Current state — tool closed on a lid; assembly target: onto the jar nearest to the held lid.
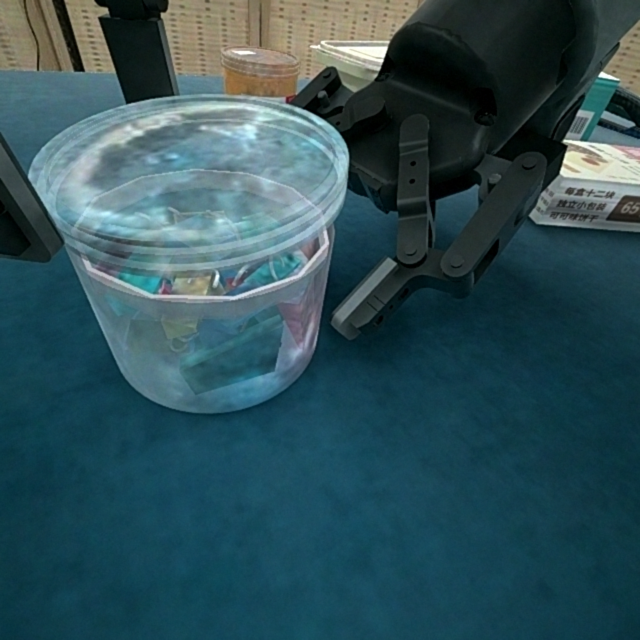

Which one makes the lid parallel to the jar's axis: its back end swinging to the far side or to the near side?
far side

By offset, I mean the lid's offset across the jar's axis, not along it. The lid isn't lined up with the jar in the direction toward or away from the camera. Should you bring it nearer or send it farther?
Nearer

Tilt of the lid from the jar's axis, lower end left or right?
right

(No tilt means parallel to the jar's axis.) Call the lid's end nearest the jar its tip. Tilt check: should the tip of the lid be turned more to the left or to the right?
left

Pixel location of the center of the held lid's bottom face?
(206, 182)

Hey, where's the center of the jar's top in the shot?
(210, 220)

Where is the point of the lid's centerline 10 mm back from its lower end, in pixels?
(200, 154)

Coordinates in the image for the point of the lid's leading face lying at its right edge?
(340, 169)

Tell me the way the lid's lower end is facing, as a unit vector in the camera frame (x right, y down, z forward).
[-0.03, 0.65, 0.76]

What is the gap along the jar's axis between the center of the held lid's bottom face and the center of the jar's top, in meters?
0.0144

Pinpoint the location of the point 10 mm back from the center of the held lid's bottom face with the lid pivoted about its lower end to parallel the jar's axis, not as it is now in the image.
(203, 153)

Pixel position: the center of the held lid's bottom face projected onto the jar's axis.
(206, 184)

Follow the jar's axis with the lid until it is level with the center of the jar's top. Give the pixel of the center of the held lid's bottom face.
(210, 218)

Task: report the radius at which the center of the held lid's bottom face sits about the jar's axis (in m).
0.0019
